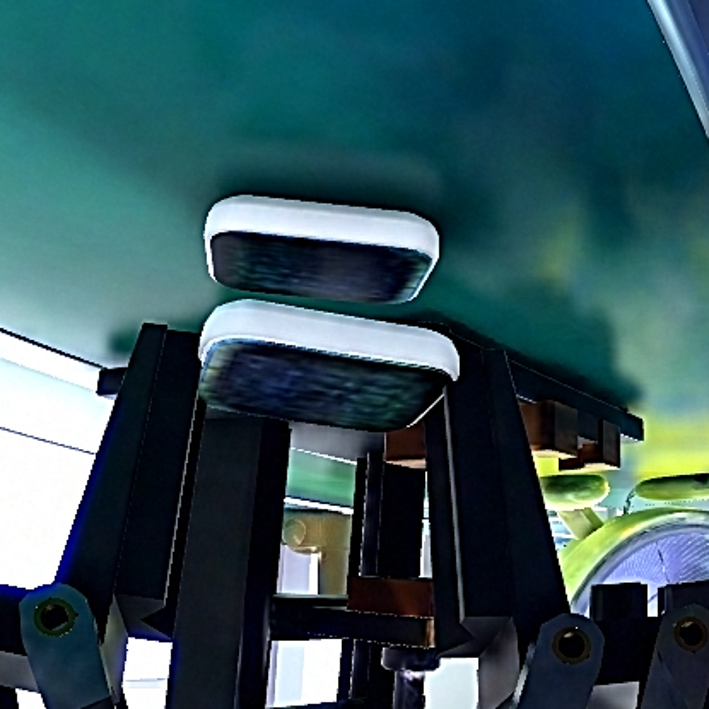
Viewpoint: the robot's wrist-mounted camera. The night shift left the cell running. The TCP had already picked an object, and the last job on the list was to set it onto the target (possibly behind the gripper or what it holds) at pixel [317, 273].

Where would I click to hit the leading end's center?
(321, 343)

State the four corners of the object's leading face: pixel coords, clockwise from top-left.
(231, 287), (448, 324), (394, 386), (207, 357)

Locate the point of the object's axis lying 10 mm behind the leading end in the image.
(318, 389)

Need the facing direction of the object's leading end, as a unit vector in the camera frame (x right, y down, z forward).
[0.06, -0.76, 0.64]

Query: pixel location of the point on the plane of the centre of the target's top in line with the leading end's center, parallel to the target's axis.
(328, 262)

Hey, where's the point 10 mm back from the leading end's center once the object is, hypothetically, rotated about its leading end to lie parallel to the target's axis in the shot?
(317, 392)

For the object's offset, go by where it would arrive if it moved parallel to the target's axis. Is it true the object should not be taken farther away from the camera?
No

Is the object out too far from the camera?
No

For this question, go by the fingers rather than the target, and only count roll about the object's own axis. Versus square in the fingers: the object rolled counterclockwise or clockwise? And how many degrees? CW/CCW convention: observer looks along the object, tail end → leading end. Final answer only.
clockwise, 10.1 degrees

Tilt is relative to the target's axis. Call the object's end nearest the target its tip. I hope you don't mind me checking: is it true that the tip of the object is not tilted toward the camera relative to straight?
Yes

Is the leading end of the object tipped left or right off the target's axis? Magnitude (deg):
left, 1.0 degrees

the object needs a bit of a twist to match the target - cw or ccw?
ccw

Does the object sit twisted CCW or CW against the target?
It sits twisted 9.3° CW.

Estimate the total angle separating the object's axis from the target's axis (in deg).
11.1 degrees
